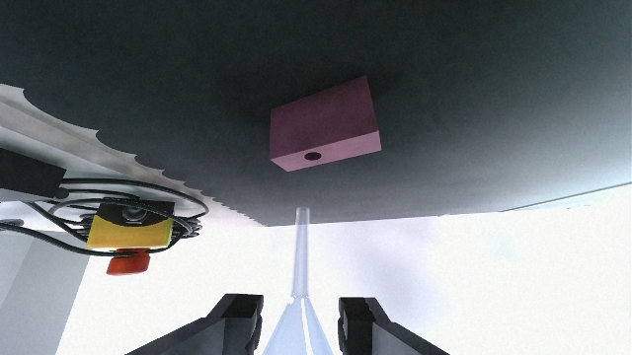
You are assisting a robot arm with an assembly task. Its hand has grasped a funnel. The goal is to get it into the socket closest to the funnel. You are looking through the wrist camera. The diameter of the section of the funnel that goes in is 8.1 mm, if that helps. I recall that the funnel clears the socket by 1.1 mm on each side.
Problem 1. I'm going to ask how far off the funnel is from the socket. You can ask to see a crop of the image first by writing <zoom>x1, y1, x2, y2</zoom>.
<zoom>210, 110, 410, 310</zoom>
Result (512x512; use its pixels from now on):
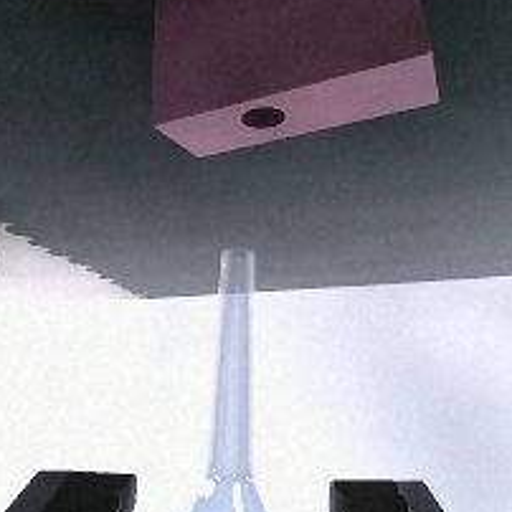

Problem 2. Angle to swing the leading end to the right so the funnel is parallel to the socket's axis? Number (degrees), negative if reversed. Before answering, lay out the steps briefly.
Leading end at [238, 252]
30 mm back along its center line: [231, 430]
If it were straight, that would be at [244, 429]
The difference has a component of 10.9 px to the left
At about 6.14 px/mm, that's 10.9 / 6.14 = 1.8 mm
Its rear end leans asin(1.8 / 30) = 3° that way, so its leading end points to the right
Answer: -3

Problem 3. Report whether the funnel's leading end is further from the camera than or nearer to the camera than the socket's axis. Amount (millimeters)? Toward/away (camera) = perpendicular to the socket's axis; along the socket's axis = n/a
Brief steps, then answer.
Leading end at [238, 252], socket at [263, 118]
Gap along the axis ≈ 33.2 mm
Pushed straight in, it lands at [232, 101]
Its miss has a component of 18.0 px nearer to the camera
Scale that way ≈ 2.19 px/mm
Offset = 18.0 / 2.19 = 8.2 mm
Answer: Nearer, 8.2 mm

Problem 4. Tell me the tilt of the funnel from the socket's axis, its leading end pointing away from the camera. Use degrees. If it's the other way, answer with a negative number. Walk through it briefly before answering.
If it were straight, the funnel would be seen about 77° from end-on
It's seen about 68° from end-on
Its rear end leans 77 - 68 = 9° nearer to the camera, so its leading end points further from the camera
Answer: 9

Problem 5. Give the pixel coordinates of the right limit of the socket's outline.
[285, 117]

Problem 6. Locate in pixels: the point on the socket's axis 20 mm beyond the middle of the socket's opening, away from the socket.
[268, 199]
